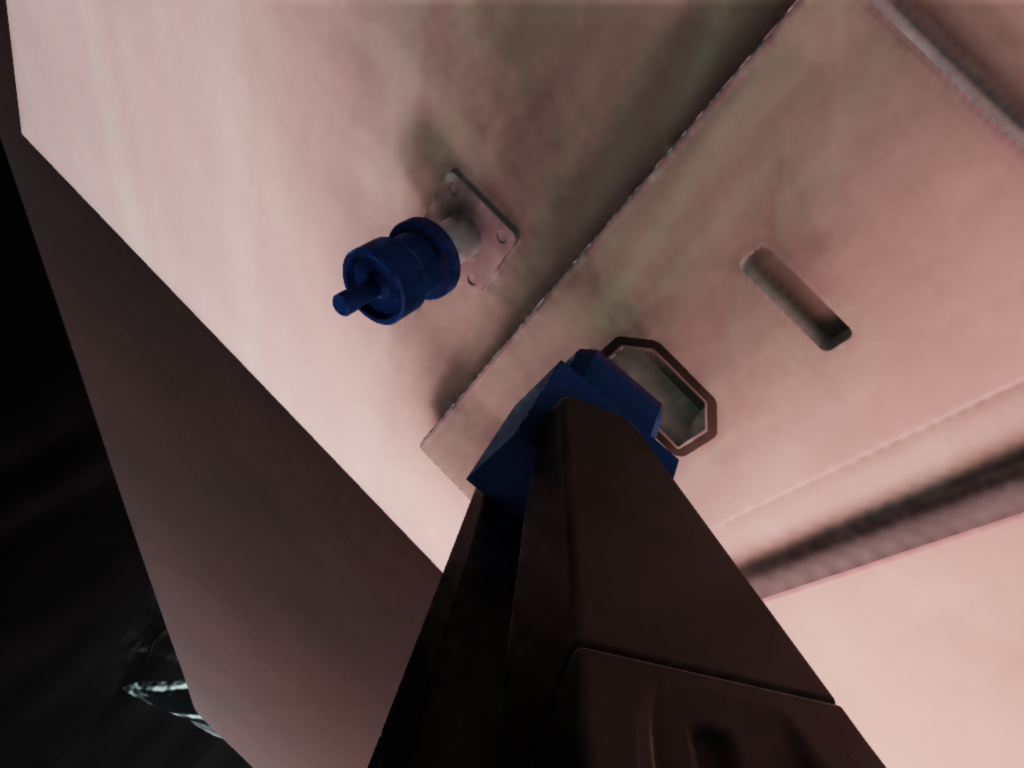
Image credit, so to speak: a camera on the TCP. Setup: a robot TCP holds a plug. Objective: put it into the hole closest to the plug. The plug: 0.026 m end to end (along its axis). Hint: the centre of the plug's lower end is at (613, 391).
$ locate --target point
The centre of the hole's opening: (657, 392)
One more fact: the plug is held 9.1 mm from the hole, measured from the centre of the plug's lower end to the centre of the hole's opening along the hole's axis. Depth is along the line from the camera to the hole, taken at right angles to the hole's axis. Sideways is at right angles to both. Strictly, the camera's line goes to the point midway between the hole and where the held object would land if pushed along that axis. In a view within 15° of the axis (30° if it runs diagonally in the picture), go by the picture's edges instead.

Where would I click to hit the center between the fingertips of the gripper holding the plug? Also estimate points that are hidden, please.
(557, 447)
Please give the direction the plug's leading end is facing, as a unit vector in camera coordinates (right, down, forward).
[0.39, -0.55, 0.74]
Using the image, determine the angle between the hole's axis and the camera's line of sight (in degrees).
38°
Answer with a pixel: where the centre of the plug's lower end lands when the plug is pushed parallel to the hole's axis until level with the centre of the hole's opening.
(637, 363)
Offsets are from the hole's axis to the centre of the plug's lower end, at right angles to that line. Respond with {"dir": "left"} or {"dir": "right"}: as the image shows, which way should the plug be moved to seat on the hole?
{"dir": "right"}
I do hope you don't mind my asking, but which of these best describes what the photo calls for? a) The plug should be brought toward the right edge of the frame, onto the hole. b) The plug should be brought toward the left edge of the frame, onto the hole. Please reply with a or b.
a
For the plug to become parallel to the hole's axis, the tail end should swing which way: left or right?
left
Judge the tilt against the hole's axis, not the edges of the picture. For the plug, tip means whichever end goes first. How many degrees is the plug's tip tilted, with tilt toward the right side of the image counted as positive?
-9°
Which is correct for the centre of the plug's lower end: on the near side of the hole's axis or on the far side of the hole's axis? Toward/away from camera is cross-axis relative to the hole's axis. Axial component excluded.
near side
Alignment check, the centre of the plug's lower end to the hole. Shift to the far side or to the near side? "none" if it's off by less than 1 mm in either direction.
far side
